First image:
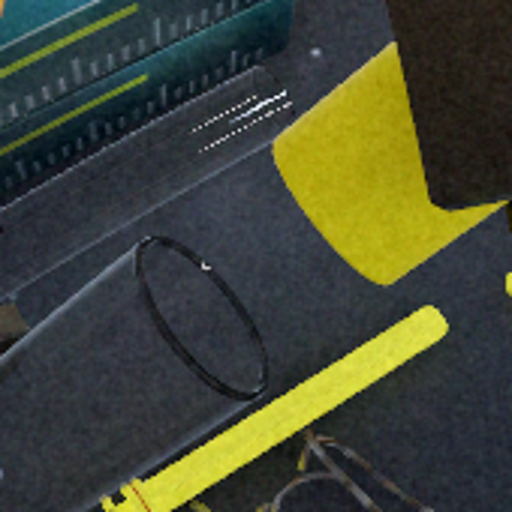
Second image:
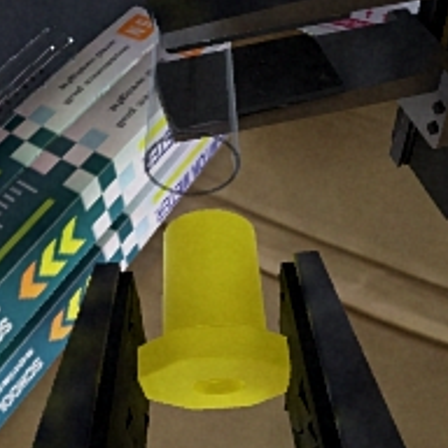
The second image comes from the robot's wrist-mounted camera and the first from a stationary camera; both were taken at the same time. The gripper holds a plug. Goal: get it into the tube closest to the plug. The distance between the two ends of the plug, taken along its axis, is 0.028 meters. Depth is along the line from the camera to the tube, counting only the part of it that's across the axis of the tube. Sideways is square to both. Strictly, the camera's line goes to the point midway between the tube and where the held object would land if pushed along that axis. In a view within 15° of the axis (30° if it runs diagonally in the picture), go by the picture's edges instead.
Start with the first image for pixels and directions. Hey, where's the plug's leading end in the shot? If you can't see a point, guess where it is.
(331, 212)

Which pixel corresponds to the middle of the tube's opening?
(207, 314)

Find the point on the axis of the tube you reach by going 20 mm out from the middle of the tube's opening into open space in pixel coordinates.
(375, 193)

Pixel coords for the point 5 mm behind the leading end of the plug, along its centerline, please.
(376, 178)

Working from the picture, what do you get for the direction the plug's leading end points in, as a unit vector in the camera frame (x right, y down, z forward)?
[-0.70, 0.51, 0.51]

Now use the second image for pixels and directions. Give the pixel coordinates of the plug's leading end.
(209, 234)

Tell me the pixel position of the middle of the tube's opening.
(192, 166)

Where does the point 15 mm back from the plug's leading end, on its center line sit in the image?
(213, 310)

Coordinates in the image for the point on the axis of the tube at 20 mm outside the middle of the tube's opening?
(192, 252)

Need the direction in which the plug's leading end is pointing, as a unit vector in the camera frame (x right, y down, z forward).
[-0.08, -0.68, 0.73]

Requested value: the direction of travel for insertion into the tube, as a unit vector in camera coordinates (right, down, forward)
[-0.07, -0.66, 0.75]

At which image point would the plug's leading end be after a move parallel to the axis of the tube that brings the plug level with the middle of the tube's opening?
(207, 166)

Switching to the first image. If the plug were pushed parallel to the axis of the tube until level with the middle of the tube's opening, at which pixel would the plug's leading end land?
(192, 313)

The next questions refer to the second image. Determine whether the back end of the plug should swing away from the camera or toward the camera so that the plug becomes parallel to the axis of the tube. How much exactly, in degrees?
toward, 1°

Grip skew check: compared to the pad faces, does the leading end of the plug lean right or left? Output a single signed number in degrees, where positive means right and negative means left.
0

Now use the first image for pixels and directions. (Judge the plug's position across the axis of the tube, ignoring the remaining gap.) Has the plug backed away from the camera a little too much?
No
